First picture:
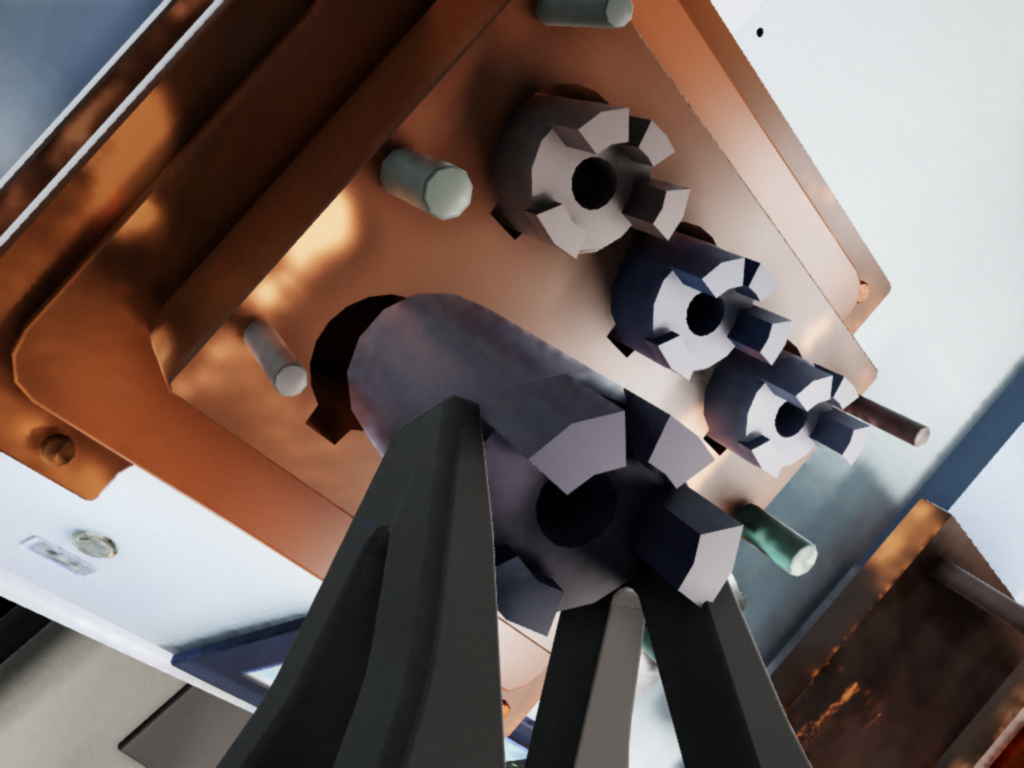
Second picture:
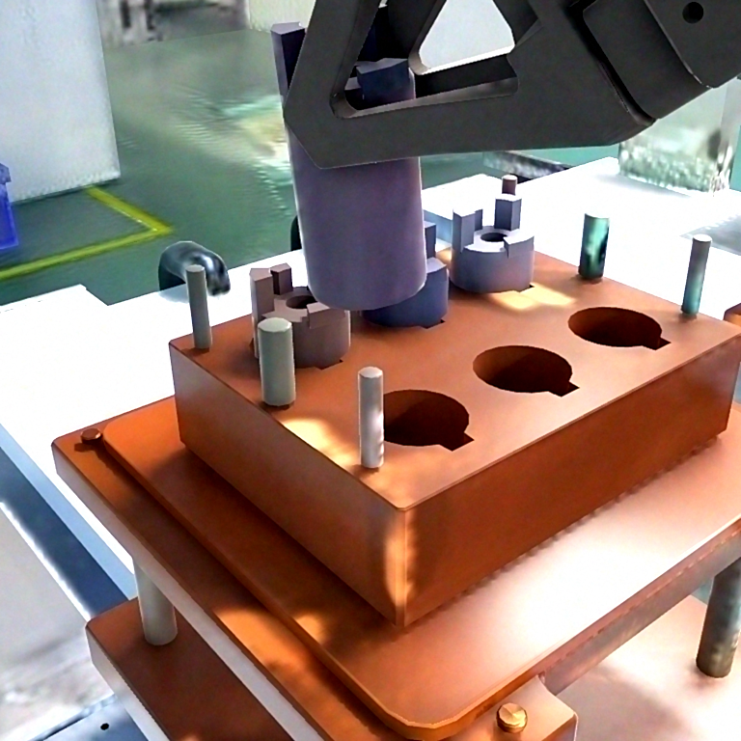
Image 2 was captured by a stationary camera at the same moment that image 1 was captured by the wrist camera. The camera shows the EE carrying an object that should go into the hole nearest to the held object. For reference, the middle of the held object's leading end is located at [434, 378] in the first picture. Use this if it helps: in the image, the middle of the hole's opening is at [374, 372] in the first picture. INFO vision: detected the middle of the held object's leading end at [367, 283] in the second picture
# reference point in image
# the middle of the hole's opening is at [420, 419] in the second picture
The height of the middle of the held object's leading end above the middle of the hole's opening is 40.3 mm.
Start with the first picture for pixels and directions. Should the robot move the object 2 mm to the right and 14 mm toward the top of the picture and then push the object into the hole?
No. That move goes the wrong way. Swing the object's tail end 4° to the right and 4° toward the bottom of the picture, pivoting on its leading end. Shift the object 2 mm to the right and 14 mm toward the bottom of the picture. Then push it straight in.
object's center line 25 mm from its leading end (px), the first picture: [489, 427]
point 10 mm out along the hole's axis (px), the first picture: [390, 389]
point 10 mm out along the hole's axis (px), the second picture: [421, 387]
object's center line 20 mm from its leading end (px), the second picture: [359, 207]
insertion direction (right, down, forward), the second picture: [0.01, 0.87, 0.49]
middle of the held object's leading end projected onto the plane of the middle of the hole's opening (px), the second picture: [369, 422]
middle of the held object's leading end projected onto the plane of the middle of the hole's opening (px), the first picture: [359, 309]
